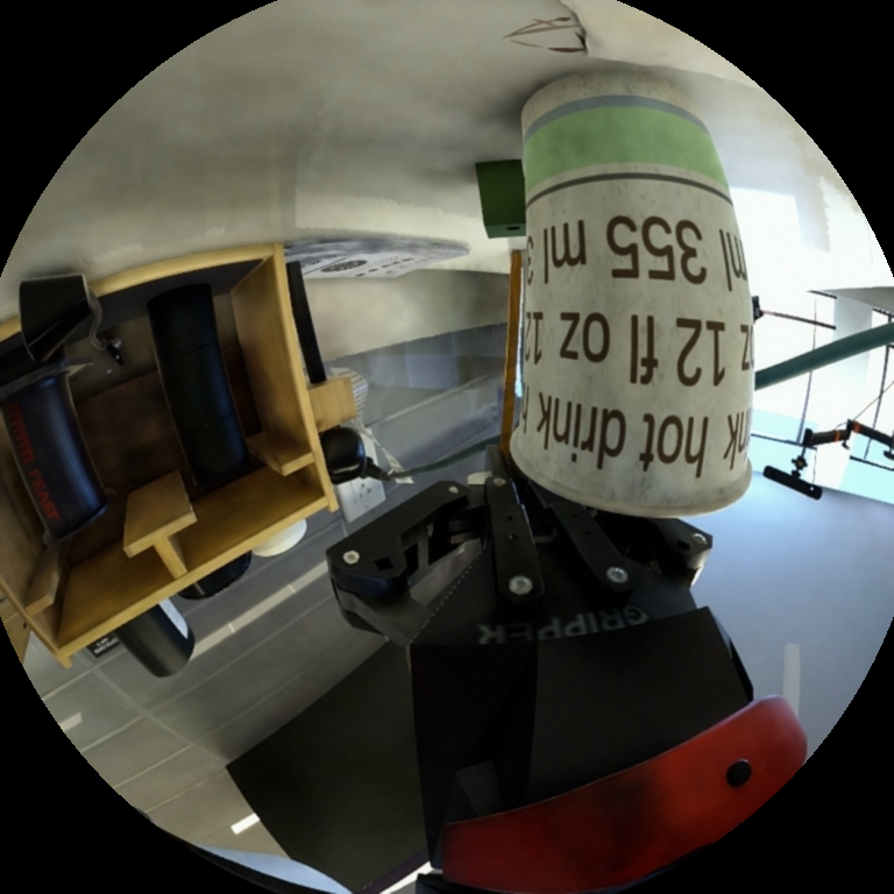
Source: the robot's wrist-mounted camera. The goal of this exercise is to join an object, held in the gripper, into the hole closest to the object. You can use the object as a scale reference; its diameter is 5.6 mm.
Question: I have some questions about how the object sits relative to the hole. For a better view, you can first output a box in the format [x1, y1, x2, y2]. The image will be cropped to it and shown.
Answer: [450, 200, 570, 320]
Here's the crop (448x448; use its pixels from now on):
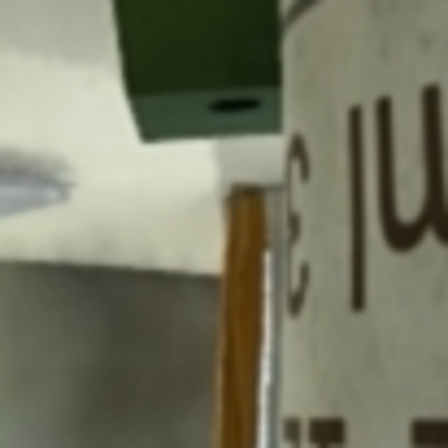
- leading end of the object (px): [248, 183]
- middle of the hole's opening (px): [234, 105]
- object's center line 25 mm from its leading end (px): [242, 385]
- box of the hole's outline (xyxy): [206, 99, 263, 111]
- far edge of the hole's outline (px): [235, 111]
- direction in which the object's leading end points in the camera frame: [0.02, -0.93, -0.37]
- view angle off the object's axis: 77°
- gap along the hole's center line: 9.9 mm
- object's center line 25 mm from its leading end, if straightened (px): [268, 386]
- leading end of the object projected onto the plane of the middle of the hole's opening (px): [238, 106]
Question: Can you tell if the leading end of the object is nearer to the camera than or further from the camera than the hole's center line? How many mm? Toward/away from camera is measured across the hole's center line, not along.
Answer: Can't tell exactly from this view: somewhere between 8.0 mm nearer and 2.0 mm further. I'd look again from closer, or from another side.
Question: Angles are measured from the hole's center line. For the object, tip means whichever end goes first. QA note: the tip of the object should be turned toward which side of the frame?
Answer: Left
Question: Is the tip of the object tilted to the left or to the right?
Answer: The tip is tilted to the right.
